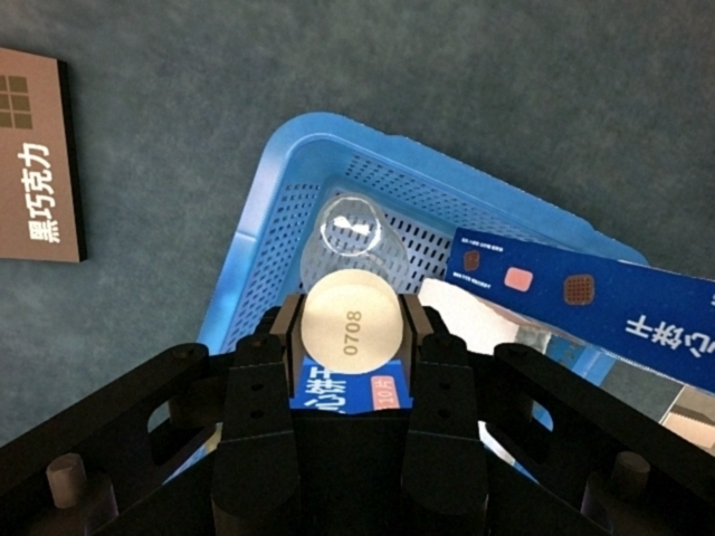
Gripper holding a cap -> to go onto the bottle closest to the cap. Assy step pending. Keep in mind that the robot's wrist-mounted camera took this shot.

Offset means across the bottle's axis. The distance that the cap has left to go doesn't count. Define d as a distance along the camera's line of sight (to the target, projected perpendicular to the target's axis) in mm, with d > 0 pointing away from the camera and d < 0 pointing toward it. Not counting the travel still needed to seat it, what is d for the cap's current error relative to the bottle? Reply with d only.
-2.9

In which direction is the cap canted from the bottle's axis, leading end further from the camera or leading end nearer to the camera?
nearer

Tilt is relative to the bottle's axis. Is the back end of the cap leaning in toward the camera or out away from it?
away

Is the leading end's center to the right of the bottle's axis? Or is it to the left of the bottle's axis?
left

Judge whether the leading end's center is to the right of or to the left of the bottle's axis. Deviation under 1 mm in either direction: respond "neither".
left

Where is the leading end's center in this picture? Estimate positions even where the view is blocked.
(352, 310)

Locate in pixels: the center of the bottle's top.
(356, 290)

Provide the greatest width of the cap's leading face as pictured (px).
93

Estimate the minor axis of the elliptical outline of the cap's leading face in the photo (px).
82

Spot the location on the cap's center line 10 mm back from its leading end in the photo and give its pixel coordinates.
(352, 324)

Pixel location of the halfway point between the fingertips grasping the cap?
(352, 323)

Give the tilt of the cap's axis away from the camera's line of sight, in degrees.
28.7

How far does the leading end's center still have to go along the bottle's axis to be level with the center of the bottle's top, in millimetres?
32.4 mm

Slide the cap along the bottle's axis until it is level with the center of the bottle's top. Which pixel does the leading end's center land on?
(351, 284)

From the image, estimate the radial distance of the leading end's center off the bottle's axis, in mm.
3.7
